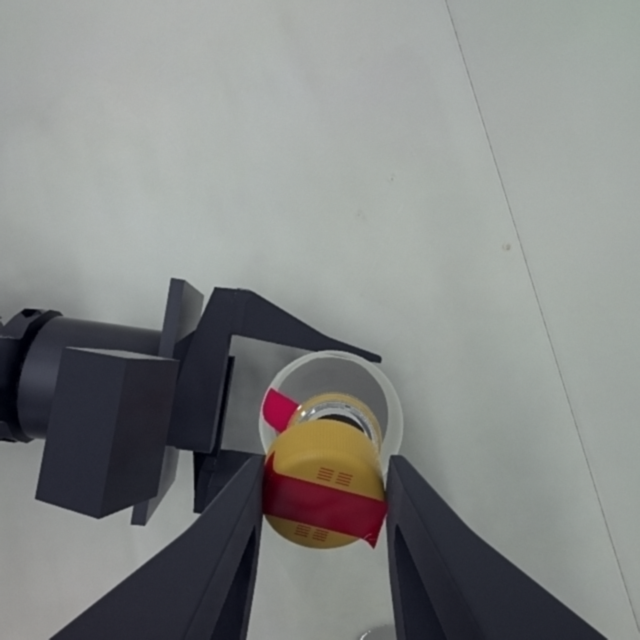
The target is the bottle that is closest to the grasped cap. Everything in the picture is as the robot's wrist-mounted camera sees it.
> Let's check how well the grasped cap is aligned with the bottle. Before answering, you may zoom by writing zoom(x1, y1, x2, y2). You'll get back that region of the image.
zoom(210, 400, 400, 590)
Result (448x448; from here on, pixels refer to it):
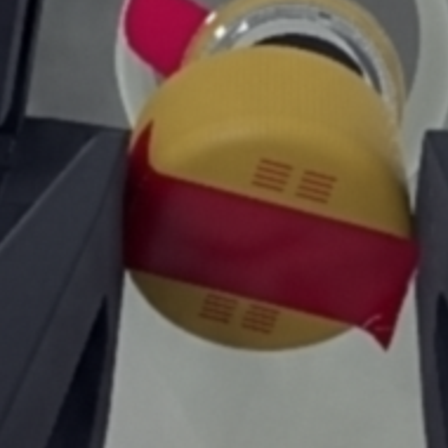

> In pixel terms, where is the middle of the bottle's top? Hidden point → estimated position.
[293, 119]

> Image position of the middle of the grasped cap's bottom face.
[266, 161]

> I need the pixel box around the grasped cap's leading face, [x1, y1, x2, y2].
[129, 45, 402, 266]

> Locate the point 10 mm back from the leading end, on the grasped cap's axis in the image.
[265, 227]

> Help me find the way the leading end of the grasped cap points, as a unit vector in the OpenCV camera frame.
[0.01, -0.37, 0.93]

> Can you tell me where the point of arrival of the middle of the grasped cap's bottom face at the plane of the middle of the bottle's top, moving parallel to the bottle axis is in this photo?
[267, 121]

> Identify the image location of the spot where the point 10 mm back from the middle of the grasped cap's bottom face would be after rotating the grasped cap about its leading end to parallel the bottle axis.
[264, 185]

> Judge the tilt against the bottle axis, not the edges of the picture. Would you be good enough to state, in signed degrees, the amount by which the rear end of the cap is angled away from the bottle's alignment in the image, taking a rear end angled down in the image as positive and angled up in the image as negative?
+26°

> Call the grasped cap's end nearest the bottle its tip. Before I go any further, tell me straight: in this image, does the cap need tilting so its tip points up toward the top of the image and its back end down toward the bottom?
No

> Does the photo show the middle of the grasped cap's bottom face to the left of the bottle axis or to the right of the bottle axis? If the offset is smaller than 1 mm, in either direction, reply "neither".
Left

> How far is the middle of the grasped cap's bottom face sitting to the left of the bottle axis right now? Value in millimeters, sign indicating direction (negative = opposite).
3

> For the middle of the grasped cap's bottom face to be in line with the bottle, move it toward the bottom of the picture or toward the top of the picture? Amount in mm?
0 mm

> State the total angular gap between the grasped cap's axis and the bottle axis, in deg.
26
